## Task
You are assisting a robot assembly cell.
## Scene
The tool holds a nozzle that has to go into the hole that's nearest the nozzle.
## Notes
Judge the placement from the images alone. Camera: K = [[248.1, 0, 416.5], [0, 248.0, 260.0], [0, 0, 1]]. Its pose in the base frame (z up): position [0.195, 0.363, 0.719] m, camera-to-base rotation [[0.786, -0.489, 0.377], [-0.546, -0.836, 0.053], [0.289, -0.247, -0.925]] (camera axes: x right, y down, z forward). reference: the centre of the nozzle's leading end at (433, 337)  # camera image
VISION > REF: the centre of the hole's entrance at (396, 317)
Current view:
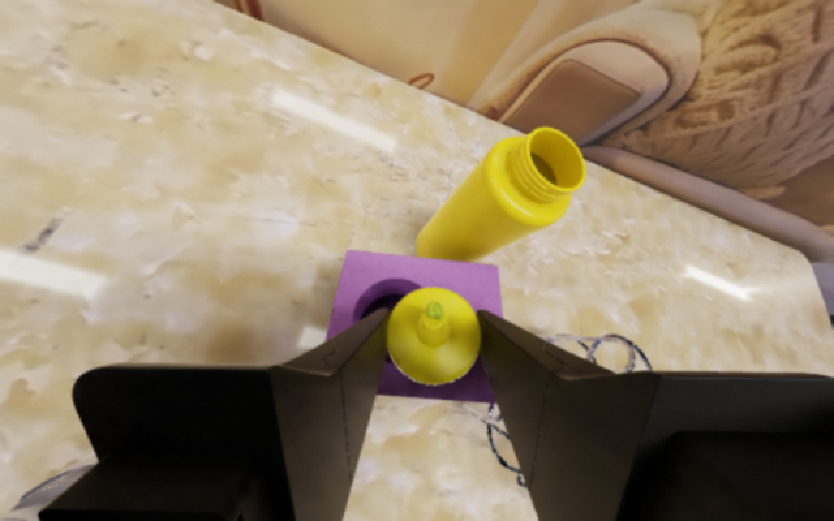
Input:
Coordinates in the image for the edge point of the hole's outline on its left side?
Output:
(352, 316)

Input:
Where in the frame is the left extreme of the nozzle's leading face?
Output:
(390, 337)

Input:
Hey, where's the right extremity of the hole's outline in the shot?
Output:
(438, 318)

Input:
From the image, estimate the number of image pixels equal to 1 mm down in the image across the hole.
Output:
2.0

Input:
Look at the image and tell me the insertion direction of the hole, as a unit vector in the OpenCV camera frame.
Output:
[-0.10, 0.46, 0.88]

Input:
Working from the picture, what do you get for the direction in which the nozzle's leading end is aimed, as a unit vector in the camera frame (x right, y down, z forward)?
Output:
[0.05, 0.45, 0.89]

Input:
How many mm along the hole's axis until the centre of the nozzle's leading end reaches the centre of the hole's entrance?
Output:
Hard to tell when looking along the axis: probably 3 to 17 mm. A look from the side would settle it.

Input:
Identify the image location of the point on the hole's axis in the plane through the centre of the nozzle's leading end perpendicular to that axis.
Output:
(396, 311)

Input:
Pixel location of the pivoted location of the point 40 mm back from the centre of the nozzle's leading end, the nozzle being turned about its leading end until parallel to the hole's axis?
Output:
(453, 312)

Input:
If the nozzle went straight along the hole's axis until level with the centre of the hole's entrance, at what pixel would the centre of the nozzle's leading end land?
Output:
(429, 341)

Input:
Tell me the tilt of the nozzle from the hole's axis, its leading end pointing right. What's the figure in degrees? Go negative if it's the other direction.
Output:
8

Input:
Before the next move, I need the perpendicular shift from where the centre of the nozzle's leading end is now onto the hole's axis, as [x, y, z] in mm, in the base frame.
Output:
[-6.3, 18.5, -5.8]

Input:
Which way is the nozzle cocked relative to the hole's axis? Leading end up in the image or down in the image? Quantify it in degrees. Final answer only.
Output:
Up, 1 degree

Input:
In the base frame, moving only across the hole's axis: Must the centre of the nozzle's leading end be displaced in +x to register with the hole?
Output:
No

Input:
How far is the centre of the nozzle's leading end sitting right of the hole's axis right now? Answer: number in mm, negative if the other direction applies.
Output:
16.8

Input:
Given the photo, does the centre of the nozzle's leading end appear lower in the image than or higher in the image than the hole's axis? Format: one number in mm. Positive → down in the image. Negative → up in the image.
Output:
11.6

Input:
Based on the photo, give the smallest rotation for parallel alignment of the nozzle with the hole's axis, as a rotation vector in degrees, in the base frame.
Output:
[4, 7, -2]

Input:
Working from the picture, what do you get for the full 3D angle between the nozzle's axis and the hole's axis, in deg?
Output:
9 degrees
